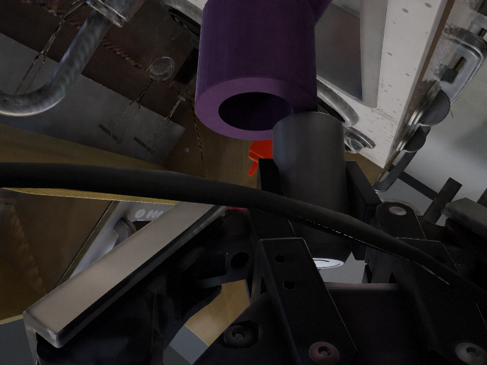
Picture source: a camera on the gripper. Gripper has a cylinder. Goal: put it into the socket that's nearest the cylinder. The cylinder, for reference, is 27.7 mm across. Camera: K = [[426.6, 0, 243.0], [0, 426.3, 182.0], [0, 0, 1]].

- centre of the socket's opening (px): (255, 113)
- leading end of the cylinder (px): (307, 126)
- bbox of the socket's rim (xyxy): [218, 92, 293, 130]
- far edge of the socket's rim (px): (257, 130)
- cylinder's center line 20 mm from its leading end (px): (308, 173)
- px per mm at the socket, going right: 2.6
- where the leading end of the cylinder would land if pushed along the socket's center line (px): (307, 123)
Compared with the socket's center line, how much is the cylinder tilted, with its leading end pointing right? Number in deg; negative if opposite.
0
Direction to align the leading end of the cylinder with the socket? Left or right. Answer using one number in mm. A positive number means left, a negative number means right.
19.9
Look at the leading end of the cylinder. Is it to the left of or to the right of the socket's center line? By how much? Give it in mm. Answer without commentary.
19.9 mm right
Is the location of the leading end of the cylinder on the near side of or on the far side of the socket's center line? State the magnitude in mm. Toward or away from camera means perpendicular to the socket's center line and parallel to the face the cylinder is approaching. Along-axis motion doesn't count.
8.8 mm to the far side
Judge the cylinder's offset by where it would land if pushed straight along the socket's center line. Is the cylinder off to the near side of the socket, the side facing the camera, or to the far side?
far
